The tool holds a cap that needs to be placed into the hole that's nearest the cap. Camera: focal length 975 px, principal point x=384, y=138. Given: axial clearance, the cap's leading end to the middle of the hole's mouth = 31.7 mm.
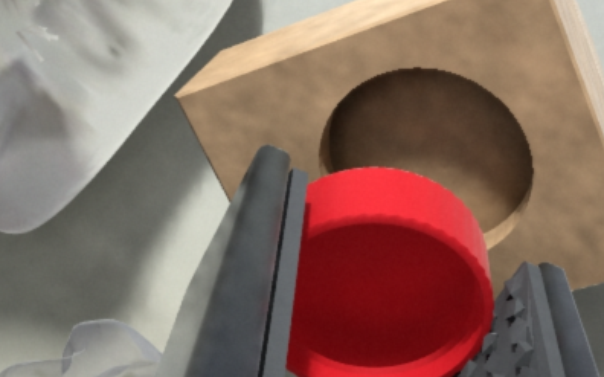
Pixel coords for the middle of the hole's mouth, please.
x=423, y=170
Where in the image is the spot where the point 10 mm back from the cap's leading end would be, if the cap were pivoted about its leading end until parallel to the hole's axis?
x=358, y=297
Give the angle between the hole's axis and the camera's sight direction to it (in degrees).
27°
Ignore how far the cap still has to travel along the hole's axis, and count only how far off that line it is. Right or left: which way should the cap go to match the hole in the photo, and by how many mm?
Right, 2.3 mm
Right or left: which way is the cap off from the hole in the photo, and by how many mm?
Left, 2.3 mm
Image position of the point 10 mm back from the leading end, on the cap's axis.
x=373, y=305
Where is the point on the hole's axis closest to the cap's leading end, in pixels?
x=387, y=271
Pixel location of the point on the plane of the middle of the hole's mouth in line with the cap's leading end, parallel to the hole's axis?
x=413, y=157
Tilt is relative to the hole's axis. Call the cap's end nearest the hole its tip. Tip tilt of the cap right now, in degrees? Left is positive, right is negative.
+12°
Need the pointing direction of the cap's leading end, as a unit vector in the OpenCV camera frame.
[0.00, -0.51, 0.86]
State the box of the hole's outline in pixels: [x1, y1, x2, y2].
[319, 67, 533, 263]
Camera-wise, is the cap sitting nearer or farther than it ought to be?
nearer
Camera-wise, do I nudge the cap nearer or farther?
farther
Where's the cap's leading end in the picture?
x=374, y=256
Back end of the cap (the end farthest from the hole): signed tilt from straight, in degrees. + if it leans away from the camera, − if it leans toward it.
3°
